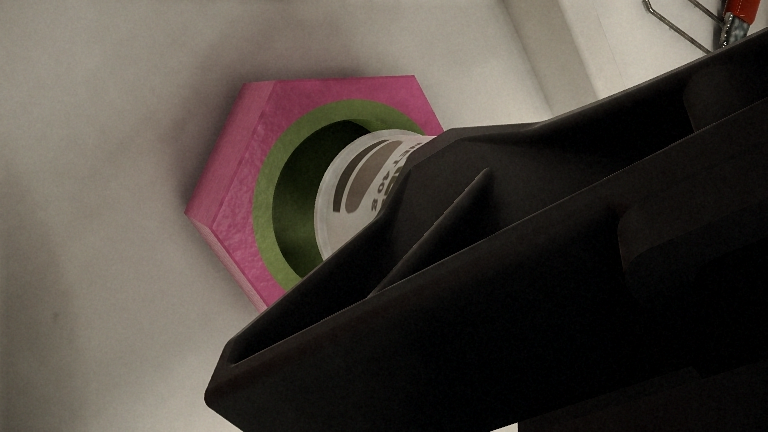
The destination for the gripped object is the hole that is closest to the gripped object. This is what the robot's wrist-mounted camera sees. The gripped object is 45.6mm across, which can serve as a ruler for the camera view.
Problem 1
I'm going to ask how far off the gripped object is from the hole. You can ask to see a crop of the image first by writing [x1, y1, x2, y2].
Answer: [180, 52, 560, 432]
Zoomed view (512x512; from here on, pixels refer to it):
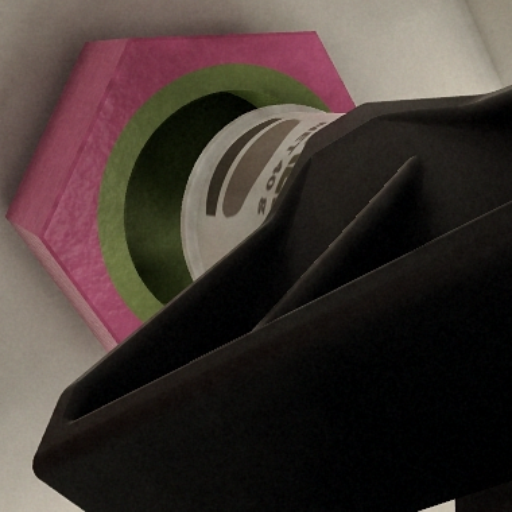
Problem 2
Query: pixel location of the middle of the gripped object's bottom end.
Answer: [285, 220]
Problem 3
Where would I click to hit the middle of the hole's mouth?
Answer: [238, 210]
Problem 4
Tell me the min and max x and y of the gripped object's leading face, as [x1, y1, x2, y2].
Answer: [179, 104, 379, 335]
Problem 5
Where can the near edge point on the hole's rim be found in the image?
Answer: [129, 178]
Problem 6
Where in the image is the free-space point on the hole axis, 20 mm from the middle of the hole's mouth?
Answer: [287, 225]
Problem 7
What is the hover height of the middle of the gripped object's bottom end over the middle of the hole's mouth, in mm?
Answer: 4.1 mm
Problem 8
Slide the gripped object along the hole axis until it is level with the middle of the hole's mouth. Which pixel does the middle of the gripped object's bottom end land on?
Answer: [275, 218]
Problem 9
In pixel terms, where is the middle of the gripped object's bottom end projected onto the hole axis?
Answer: [247, 213]
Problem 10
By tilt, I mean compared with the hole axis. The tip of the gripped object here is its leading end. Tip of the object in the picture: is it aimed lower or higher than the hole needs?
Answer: lower
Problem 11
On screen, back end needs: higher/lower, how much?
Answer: Lower, 5°
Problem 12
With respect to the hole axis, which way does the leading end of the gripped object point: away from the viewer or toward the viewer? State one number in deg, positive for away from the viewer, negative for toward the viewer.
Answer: 0
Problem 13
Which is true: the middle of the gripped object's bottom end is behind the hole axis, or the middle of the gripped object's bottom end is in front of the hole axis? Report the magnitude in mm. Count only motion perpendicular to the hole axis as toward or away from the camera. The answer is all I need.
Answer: Behind, 8.6 mm
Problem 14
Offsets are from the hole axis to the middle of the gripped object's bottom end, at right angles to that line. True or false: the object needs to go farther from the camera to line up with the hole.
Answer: False
